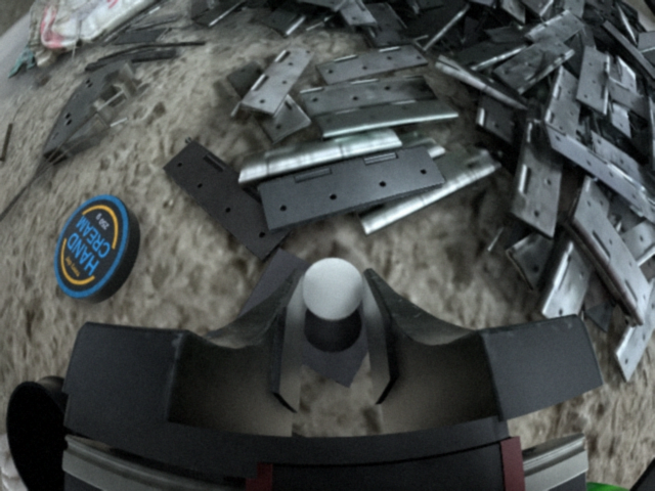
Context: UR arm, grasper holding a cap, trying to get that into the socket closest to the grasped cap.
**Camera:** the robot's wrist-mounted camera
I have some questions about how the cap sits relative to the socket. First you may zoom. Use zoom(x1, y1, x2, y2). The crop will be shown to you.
zoom(210, 190, 420, 400)
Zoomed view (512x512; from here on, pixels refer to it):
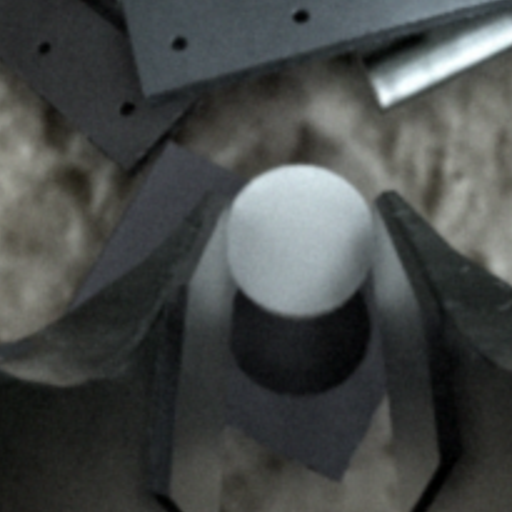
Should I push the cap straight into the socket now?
Not yet. Tilt the cap's back end 5° toward the top of the picture, pivoting on its lower end. Shift the cap 14.7 mm toward the bottom of the picture. Then push it straight in.
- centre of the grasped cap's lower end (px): (299, 249)
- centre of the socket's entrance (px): (298, 320)
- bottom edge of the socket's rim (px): (298, 396)
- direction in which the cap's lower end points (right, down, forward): [0.03, 0.30, 0.95]
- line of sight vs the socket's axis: 7°
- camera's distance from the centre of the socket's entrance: 15.8 cm
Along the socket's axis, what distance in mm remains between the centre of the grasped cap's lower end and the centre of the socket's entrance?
Hard to tell from nearly end-on: about 0 to 11 mm. A look from the side would settle it.
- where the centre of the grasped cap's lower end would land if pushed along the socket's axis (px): (299, 254)
